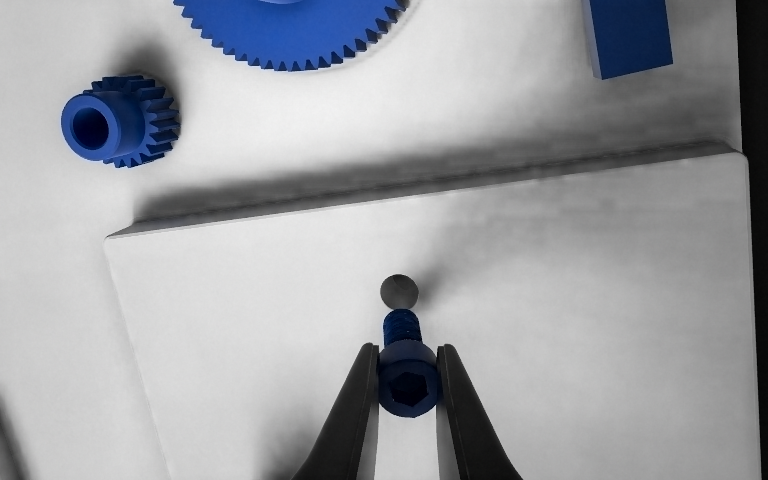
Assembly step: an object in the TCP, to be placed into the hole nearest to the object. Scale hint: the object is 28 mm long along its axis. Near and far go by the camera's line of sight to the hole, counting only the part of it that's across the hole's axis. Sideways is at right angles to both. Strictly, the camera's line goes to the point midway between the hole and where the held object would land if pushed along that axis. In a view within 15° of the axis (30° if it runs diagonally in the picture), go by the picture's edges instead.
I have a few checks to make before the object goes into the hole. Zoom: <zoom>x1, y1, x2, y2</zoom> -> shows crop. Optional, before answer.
<zoom>300, 250, 460, 410</zoom>
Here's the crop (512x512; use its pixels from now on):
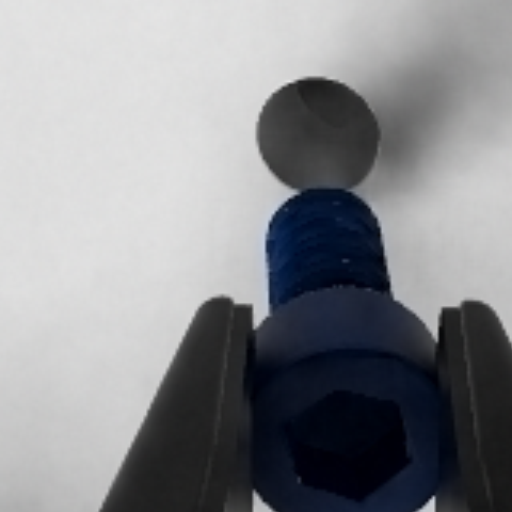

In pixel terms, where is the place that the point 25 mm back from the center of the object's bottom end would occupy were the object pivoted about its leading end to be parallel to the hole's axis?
(245, 400)

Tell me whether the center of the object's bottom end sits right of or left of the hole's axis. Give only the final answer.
Right

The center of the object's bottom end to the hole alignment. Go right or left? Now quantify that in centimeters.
Left, 0.35 cm

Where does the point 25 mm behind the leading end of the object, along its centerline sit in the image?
(345, 418)

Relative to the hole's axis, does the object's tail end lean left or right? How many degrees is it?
Right, 13°

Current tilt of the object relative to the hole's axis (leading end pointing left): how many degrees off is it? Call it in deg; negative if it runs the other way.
+13

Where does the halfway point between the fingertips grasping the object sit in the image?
(334, 332)

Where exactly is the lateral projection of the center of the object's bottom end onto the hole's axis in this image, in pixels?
(301, 167)

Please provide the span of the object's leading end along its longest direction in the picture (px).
117 px

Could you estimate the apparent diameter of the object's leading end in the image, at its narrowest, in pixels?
104 px

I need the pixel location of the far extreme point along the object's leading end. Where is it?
(299, 285)

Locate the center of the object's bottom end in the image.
(322, 236)

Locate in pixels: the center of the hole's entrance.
(317, 137)

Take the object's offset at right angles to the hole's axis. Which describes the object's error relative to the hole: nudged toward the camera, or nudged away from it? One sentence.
It's nudged away from the camera.

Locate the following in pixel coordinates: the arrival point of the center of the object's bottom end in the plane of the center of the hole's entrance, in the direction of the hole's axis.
(338, 204)

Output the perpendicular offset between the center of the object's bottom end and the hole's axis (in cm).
0.53 cm
